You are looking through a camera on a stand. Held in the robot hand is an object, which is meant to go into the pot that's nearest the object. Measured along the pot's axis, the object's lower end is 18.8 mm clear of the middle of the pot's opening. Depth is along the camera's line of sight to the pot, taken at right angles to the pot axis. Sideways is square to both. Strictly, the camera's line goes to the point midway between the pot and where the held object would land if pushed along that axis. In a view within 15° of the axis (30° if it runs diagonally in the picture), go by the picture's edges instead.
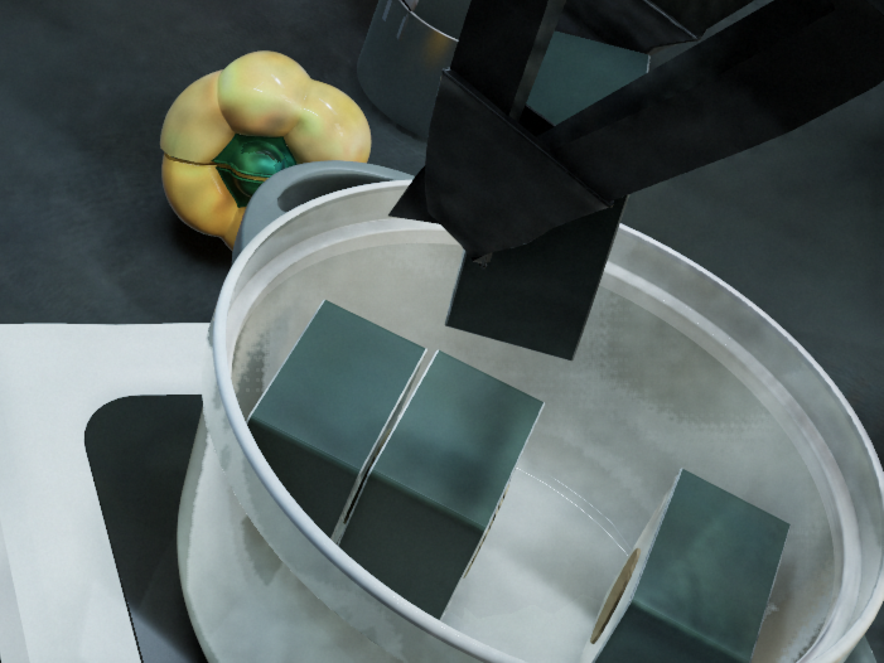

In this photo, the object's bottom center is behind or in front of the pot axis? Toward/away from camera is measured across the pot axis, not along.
behind

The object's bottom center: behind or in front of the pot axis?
behind

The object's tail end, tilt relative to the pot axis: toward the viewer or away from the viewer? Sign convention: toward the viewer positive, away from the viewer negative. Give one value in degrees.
-1.4

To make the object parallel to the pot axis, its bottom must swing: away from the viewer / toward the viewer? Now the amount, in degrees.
away, 1.4 degrees

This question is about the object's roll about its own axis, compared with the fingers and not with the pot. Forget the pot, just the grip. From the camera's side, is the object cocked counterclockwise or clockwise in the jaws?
counterclockwise

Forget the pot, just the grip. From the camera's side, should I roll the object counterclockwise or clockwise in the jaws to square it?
clockwise

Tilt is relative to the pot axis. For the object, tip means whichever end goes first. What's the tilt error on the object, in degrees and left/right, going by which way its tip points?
5.9° right

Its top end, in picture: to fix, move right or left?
right

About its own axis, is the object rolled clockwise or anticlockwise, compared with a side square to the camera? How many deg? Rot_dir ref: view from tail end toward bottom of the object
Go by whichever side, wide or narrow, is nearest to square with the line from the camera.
anticlockwise, 3.3 degrees

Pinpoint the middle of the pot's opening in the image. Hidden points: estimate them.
(555, 404)

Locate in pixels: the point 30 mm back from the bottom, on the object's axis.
(568, 123)

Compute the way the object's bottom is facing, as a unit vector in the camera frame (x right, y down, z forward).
[-0.16, 0.82, 0.55]

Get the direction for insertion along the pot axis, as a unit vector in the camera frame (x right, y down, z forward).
[-0.24, 0.77, 0.59]

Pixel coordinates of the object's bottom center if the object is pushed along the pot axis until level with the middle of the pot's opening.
(483, 362)

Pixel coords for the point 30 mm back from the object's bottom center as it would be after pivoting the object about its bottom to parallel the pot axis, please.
(586, 133)
